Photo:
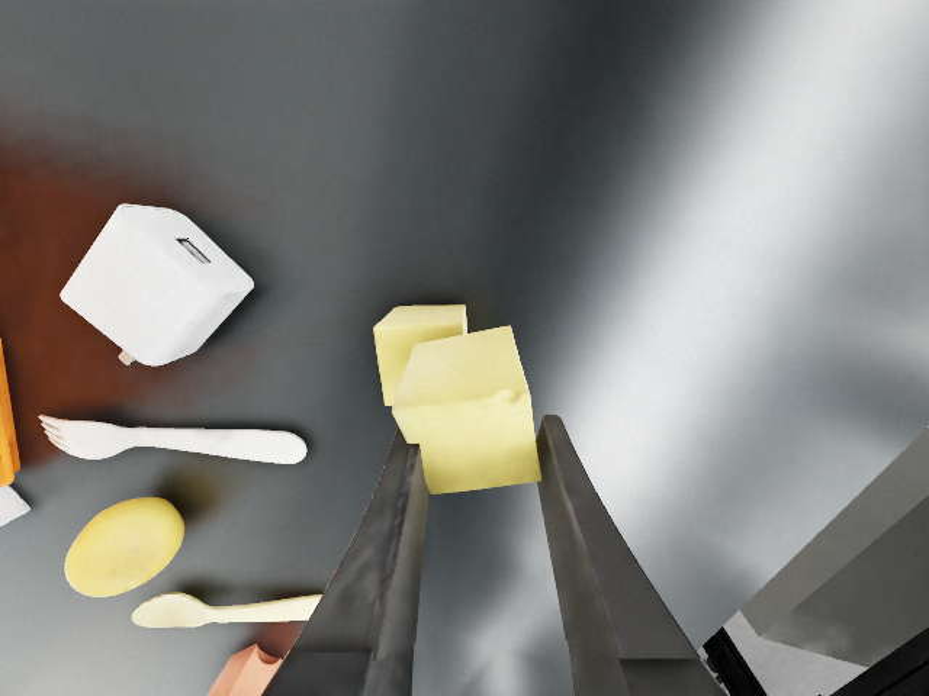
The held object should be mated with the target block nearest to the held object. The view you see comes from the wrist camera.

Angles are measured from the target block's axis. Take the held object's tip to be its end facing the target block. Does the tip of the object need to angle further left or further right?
Further right

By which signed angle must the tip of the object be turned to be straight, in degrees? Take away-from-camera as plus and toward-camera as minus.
+11.7°

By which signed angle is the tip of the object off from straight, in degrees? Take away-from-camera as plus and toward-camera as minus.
-11.7°

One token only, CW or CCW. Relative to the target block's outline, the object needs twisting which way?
CW

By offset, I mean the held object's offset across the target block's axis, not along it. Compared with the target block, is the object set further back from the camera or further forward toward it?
Further forward

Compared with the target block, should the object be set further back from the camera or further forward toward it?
Further back

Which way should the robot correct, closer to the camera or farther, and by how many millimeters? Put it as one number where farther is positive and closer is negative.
+6 mm

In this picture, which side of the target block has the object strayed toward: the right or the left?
It has strayed toward the right.

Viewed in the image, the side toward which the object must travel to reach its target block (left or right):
Left

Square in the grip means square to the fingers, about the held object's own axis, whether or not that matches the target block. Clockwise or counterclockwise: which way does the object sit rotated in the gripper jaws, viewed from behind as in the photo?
Counterclockwise

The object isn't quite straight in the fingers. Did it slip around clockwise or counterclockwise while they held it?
It slipped around counterclockwise, 10.4 degrees.
